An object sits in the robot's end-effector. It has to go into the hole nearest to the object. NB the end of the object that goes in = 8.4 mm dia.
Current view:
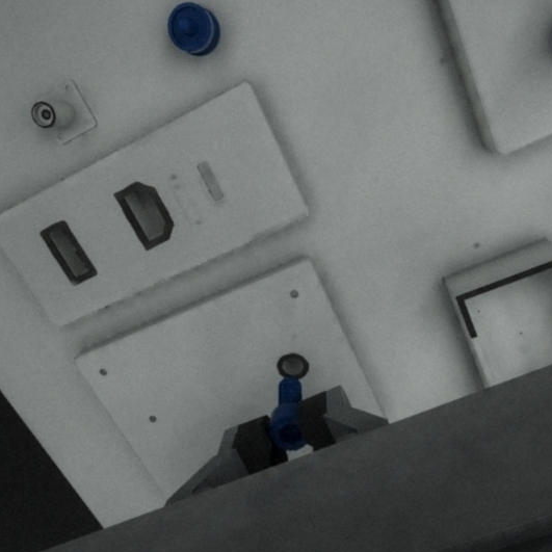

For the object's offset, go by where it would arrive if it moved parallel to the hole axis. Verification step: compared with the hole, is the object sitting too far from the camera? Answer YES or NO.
NO

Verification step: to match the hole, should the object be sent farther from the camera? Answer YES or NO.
YES

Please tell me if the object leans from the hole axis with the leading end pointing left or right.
Left

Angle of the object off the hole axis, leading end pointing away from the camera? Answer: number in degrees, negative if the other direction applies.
2.3

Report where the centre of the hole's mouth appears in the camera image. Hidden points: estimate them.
[292, 366]

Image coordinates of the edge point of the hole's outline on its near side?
[293, 357]

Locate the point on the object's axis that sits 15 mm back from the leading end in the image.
[289, 409]

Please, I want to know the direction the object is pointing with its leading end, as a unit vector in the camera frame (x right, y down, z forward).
[0.05, -0.34, 0.94]

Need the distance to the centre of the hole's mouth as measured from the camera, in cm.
20.5 cm

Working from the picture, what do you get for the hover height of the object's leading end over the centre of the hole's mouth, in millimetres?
22.1

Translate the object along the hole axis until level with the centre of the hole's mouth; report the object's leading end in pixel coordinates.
[292, 356]

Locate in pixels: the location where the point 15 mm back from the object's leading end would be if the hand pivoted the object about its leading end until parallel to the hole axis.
[287, 410]
